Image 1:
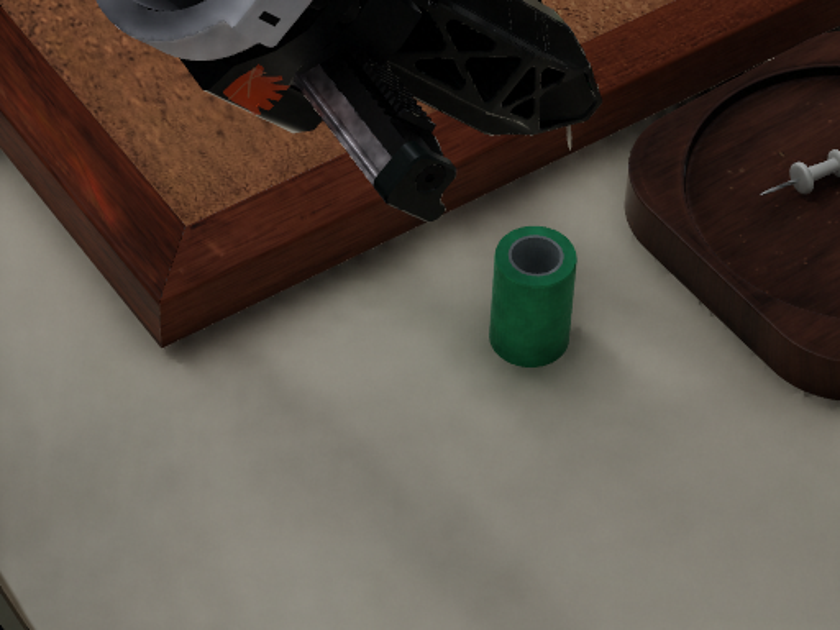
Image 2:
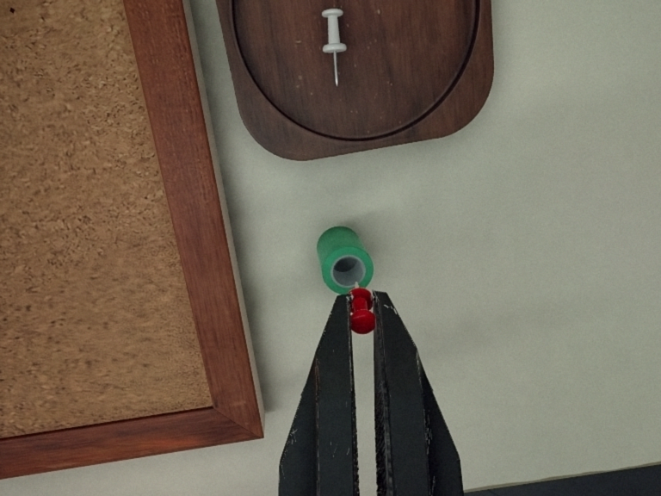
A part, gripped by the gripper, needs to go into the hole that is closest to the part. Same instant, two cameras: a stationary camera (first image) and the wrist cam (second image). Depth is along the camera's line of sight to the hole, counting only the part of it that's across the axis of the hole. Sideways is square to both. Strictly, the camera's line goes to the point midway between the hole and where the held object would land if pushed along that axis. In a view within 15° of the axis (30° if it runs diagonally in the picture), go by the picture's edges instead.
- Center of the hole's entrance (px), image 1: (535, 255)
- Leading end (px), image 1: (570, 150)
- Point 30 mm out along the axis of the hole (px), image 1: (543, 163)
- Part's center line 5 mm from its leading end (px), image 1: (569, 133)
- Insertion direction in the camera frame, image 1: [-0.03, 0.66, 0.75]
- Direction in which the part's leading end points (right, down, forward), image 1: [0.08, 0.67, 0.73]
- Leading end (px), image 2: (355, 281)
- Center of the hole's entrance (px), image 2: (348, 271)
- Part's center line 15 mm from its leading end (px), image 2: (360, 306)
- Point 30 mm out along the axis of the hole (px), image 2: (361, 306)
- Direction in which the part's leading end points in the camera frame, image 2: [-0.02, -0.38, 0.92]
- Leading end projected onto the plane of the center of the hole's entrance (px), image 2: (343, 251)
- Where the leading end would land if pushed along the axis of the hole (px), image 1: (561, 239)
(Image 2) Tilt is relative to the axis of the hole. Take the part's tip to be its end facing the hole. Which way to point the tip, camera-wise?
Away from the camera.
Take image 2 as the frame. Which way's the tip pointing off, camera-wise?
Toward the camera.
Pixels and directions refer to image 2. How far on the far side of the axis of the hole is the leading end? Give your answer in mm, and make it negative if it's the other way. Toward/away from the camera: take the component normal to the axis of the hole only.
-7.8
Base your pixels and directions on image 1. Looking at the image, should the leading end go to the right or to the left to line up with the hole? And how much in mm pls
5.5 mm left
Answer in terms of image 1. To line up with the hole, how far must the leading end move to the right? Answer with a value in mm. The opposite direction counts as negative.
-5.5
